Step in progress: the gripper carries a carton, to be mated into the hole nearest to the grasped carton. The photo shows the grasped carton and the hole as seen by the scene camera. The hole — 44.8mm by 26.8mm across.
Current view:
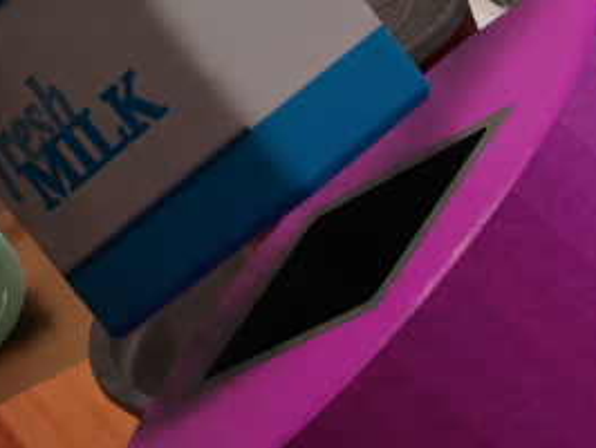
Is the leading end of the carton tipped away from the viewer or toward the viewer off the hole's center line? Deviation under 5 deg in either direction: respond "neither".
toward
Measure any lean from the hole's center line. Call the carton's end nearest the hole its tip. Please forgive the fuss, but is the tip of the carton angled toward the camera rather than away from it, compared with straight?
Yes
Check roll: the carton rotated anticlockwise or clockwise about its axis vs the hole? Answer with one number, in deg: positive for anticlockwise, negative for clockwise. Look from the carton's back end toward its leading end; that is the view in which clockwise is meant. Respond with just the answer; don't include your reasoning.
13
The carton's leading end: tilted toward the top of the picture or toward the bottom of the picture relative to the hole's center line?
down
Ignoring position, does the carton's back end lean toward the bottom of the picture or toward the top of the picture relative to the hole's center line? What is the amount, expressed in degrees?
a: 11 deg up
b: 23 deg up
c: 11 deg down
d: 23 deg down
a
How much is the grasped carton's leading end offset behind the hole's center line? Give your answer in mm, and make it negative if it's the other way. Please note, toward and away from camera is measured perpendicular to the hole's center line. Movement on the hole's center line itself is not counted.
1.5
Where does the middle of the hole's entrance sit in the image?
[340, 257]
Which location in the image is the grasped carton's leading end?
[273, 221]
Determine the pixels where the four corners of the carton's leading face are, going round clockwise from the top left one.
[112, 348], [239, 243], [441, 88], [310, 197]
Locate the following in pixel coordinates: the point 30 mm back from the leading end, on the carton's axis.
[111, 18]
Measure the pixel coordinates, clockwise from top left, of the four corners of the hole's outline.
[313, 219], [491, 123], [371, 300], [200, 382]
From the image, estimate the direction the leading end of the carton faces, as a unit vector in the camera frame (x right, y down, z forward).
[0.62, 0.78, 0.07]
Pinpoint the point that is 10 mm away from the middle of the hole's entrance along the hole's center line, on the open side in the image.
[276, 202]
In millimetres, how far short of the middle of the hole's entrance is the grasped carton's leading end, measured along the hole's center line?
8.5 mm
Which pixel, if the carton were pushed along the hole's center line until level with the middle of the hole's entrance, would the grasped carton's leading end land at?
[327, 268]
